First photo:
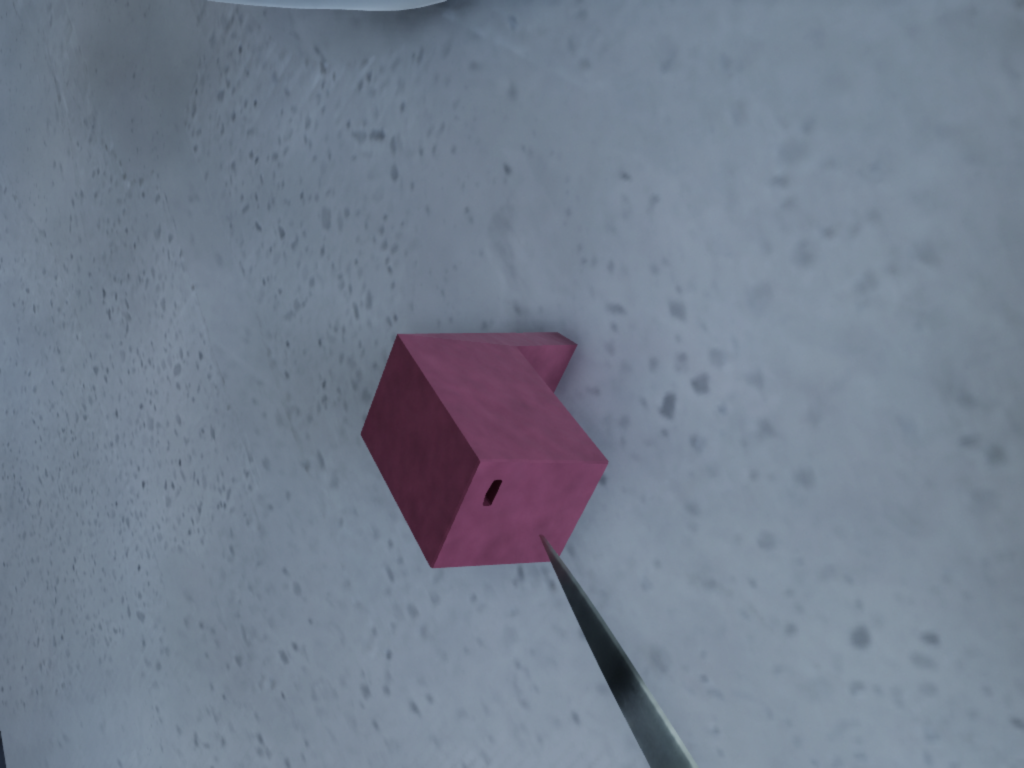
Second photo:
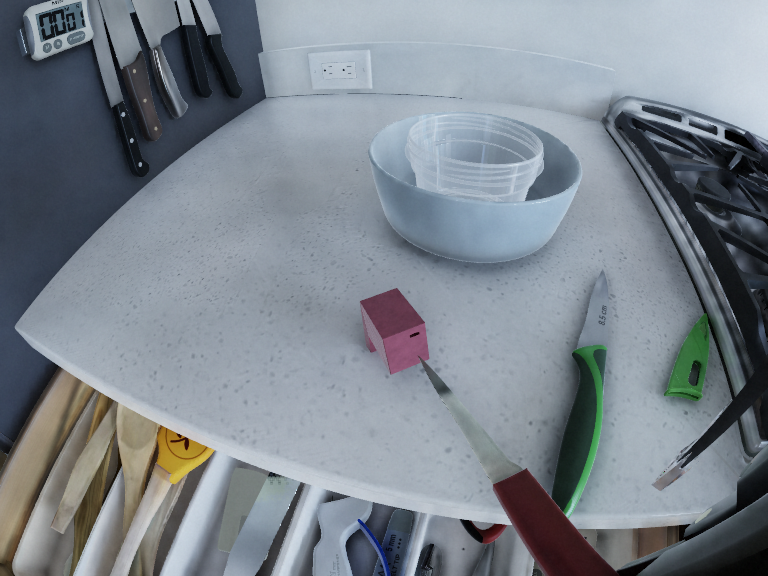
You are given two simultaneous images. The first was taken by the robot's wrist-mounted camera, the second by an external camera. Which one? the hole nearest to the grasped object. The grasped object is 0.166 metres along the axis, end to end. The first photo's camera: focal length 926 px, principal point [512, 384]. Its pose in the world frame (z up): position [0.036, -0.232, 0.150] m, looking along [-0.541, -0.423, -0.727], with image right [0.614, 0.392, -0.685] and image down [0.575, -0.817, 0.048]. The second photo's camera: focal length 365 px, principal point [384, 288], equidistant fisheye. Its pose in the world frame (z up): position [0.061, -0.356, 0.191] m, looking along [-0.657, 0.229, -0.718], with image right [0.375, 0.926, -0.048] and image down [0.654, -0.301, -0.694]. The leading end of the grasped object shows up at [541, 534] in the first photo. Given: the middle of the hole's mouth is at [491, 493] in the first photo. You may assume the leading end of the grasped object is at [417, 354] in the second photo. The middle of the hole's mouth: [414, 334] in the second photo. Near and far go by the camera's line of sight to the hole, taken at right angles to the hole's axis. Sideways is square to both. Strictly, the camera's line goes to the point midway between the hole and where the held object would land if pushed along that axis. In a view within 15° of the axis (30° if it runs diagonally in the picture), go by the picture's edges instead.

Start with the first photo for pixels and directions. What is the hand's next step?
Tilt the grasped object's rear end 4° right and 3° farther from the camera, pivoting on its leading end. Move the grasped object 0.29 cm left and 0.66 cm closer to the camera. Then guide it straight in.
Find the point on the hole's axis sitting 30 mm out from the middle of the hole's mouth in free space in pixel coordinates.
[585, 639]
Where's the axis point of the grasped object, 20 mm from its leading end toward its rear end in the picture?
[595, 633]
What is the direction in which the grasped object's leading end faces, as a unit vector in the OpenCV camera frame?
[-0.36, -0.58, 0.73]
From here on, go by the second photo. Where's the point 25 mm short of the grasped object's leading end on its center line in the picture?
[440, 386]
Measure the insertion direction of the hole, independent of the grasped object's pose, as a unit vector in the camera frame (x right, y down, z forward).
[-0.35, -0.47, 0.81]
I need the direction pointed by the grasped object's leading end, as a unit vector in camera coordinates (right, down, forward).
[-0.32, -0.41, 0.85]
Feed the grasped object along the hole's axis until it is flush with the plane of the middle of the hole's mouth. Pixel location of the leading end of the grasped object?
[411, 346]
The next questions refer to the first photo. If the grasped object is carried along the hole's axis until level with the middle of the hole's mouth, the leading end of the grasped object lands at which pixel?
[521, 504]
